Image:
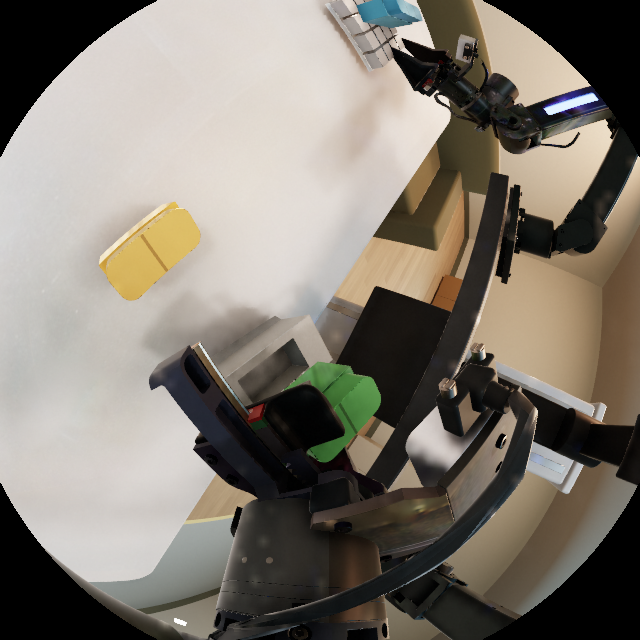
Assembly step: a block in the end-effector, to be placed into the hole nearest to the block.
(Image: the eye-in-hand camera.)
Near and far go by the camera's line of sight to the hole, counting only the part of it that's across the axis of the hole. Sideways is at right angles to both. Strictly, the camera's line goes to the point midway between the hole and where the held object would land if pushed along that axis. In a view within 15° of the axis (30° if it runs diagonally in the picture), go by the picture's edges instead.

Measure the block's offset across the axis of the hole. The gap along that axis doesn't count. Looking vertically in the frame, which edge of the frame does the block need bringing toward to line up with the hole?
The top edge
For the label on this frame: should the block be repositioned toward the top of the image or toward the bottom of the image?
Top
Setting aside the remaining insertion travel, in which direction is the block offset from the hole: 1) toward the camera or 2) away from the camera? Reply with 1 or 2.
2
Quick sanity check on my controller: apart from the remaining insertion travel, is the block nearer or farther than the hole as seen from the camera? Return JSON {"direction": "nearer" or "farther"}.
{"direction": "farther"}
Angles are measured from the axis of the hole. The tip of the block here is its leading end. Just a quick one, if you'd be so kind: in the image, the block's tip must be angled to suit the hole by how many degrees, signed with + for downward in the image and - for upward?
+3°
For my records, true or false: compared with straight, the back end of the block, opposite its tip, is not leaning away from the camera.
True
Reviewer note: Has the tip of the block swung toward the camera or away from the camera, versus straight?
The tip has swung 3° away from the camera.
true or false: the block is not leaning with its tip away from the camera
false
